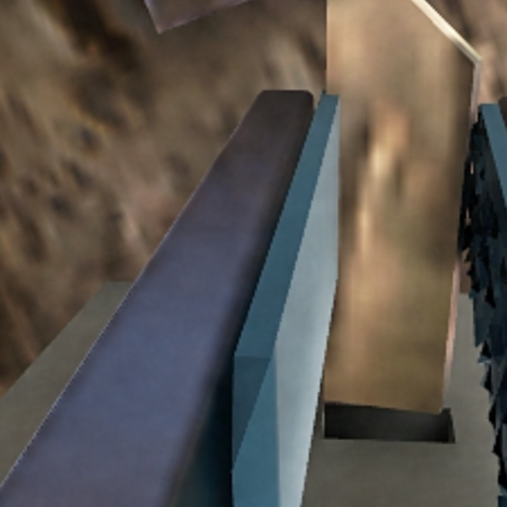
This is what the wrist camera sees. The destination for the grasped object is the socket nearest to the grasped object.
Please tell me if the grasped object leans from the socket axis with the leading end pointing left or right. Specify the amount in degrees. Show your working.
Leading end at [387, 395]
30 mm back along its center line: [399, 143]
If it were straight, that would be at [397, 143]
The difference has a component of 1.7 px right
At about 9.18 px/mm, that's 1.7 / 9.18 = 0.2 mm
Its back end leans asin(0.2 / 30) = 0° that way
So: 0°
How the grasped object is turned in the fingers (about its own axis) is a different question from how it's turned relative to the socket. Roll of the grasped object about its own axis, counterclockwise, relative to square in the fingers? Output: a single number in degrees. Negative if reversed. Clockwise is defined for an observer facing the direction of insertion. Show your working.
Across its leading end, its midline runs from [331, 386] to [444, 403]
Square in the fingers, that would run from [329, 392] to [445, 398]
So it's rolled about 11° clockwise
So: -11
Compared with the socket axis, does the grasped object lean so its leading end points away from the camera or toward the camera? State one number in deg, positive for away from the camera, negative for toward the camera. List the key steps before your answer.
Leading end at [387, 395]
30 mm back along its center line: [399, 143]
If it were straight, that would be at [397, 143]
The difference has a component of 0.2 px away from the camera
At about 1.72 px/mm, that's 0.2 / 1.72 = 0.1 mm
Its back end leans asin(0.1 / 30) = 0° that way
So: 0
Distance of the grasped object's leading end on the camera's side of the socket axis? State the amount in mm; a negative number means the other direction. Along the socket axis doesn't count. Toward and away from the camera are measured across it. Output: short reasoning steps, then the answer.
Leading end at [387, 395], socket at [387, 422]
Gap along the axis ≈ 5.5 mm
Pushed straight in, it lands at [385, 437]
Its miss has a component of 14.5 px toward the camera
Scale that way ≈ 4.19 px/mm
Offset = 14.5 / 4.19 = 3.5 mm
So: 3.5
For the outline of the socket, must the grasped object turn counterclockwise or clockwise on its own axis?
Counterclockwise
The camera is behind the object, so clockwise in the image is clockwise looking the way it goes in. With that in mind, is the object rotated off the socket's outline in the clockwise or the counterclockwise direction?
It's rotated off in the clockwise direction.
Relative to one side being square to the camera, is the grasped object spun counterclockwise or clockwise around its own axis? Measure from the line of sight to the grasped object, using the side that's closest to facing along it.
Clockwise
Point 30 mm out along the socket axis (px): [397, 184]
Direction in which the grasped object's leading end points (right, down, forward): [-0.04, 0.97, 0.24]
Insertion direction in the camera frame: [-0.03, 0.97, 0.24]
